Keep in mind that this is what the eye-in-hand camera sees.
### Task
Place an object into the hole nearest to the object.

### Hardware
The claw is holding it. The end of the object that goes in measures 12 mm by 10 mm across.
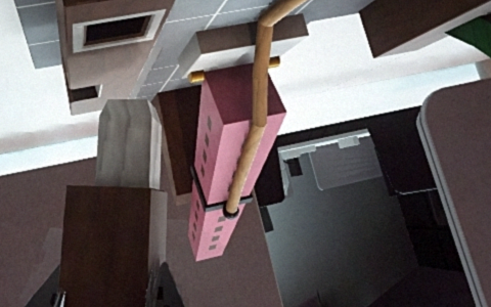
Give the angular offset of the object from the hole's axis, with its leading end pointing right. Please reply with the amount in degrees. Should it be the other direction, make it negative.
14

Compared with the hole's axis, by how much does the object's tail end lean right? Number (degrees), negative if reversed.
-14

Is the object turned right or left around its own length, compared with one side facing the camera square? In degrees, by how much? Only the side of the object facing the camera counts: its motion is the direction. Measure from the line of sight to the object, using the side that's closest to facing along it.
Left, 12°

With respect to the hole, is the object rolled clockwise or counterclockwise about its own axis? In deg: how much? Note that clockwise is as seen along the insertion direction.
Counterclockwise, 17°

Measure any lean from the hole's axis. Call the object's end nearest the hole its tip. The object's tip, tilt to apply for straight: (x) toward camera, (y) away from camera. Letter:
x

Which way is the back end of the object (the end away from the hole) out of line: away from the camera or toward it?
Toward it

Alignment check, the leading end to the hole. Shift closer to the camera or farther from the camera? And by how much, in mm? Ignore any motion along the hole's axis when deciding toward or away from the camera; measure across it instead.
Closer, 12.8 mm

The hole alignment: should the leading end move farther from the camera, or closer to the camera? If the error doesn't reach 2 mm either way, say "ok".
Closer

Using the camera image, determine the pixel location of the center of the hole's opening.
[116, 32]

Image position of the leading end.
[132, 103]

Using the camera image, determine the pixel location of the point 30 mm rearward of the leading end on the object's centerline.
[124, 268]

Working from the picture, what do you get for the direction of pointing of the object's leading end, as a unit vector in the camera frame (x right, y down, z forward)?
[0.04, -0.96, 0.28]

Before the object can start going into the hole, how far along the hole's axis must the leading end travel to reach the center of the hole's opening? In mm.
11.2 mm

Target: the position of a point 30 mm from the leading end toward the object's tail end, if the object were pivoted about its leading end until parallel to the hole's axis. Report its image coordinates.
[165, 264]

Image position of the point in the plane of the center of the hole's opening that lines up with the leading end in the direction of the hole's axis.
[121, 49]

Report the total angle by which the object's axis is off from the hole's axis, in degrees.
14°
